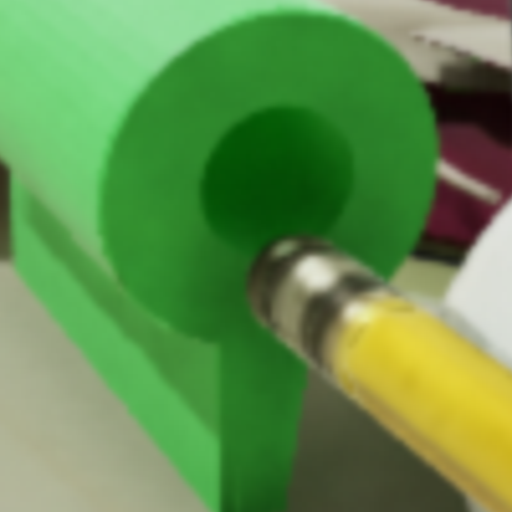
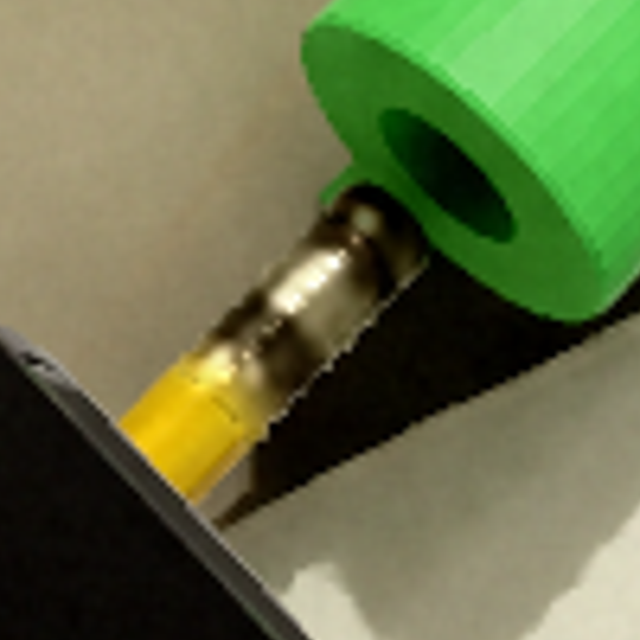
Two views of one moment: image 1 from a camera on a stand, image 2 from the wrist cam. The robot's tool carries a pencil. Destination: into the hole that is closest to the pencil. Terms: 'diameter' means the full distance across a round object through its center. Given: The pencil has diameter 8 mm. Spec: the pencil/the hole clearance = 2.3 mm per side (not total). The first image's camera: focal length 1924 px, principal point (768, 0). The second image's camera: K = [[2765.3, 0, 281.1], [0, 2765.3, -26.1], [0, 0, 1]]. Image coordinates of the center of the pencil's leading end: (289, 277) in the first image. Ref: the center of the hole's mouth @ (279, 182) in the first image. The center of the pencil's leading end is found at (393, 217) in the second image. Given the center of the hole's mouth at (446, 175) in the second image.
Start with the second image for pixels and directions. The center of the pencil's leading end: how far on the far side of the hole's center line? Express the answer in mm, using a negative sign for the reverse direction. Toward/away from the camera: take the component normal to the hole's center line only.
7

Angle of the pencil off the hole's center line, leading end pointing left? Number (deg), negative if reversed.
1

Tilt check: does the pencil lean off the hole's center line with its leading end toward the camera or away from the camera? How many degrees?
Away, 2°

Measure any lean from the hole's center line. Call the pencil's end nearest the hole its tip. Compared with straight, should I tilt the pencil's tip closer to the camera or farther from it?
Closer to the camera.
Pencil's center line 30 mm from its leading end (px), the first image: (467, 413)
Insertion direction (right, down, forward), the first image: [-0.57, -0.21, 0.79]
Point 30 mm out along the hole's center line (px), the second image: (137, 488)
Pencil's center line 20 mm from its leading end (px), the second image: (199, 419)
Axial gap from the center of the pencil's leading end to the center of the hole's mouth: 3 mm
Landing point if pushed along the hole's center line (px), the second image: (419, 191)
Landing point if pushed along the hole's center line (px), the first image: (276, 266)

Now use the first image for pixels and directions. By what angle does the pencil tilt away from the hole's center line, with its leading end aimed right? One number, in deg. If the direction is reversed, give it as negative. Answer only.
-1

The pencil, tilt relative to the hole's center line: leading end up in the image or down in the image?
Down

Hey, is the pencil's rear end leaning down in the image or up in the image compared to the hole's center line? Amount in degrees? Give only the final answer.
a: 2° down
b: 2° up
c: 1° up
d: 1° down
b
